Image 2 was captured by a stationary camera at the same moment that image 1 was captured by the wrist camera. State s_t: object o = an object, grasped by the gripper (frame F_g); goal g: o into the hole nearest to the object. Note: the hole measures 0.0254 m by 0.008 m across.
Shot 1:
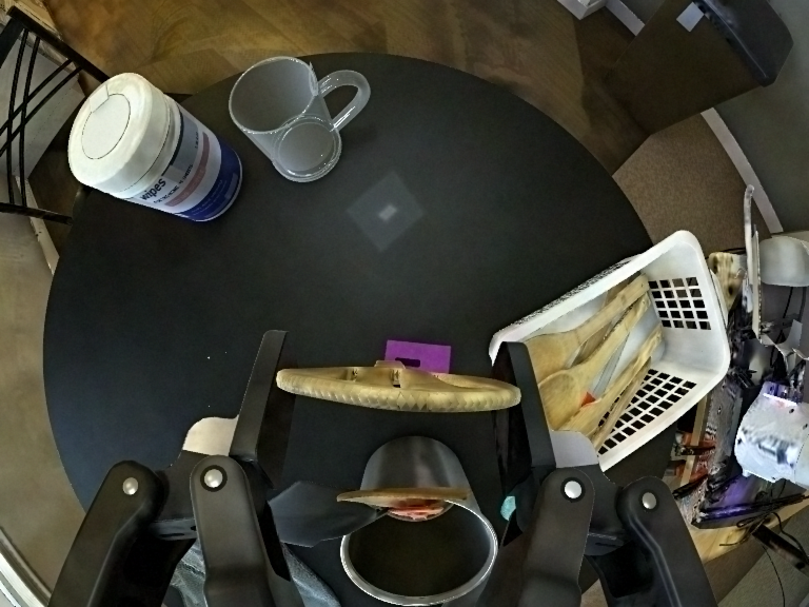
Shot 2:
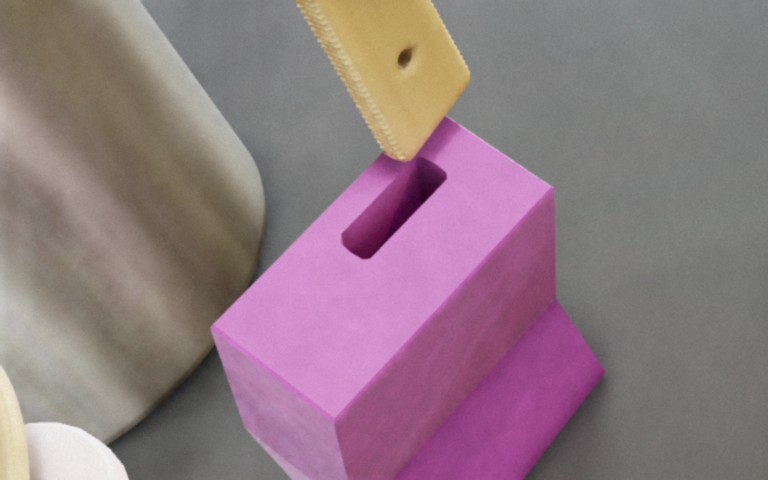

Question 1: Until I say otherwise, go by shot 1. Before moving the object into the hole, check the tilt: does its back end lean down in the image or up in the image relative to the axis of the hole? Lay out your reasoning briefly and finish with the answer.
Leading end at (388, 363)
50 mm back along its center line: (389, 364)
If it were straight, that would be at (384, 348)
The difference has a component of 15.4 px down in the image
At about 1.14 px/mm, that's 15.4 / 1.14 = 13.5 mm
Its back end leans asin(13.5 / 50) = 16° that way, so its leading end points up in the image
Answer: down
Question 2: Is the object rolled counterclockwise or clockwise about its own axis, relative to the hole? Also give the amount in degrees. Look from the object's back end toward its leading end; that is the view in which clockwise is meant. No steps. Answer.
5 degrees counterclockwise
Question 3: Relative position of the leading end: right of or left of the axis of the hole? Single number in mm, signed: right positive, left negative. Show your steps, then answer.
Leading end at (388, 363), hole at (407, 362)
Gap along the axis ≈ 5.6 mm
Pushed straight in, it lands at (389, 365)
Its miss has a component of 18.3 px left
Scale that way ≈ 1.02 px/mm
Offset = 18.3 / 1.02 = 17.9 mm
Answer: -17.9
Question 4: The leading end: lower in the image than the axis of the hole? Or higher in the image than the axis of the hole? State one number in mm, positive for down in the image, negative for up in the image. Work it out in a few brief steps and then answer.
Leading end at (388, 363), hole at (407, 362)
Gap along the axis ≈ 5.6 mm
Pushed straight in, it lands at (389, 365)
Its miss has a component of 2.5 px down in the image
Scale that way ≈ 0.98 px/mm
Offset = 2.5 / 0.98 = 2.6 mm
Answer: 2.6
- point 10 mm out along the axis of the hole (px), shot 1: (407, 359)
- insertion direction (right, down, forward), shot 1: [0.03, 0.41, 0.91]
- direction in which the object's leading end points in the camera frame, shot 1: [-0.06, 0.14, 0.99]
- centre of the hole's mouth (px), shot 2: (393, 207)
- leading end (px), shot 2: (431, 119)
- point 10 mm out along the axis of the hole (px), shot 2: (389, 180)
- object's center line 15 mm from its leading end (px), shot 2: (405, 73)
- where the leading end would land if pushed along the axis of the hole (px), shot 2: (433, 135)
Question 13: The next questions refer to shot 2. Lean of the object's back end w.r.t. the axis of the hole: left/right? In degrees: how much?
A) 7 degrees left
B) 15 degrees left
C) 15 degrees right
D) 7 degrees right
B
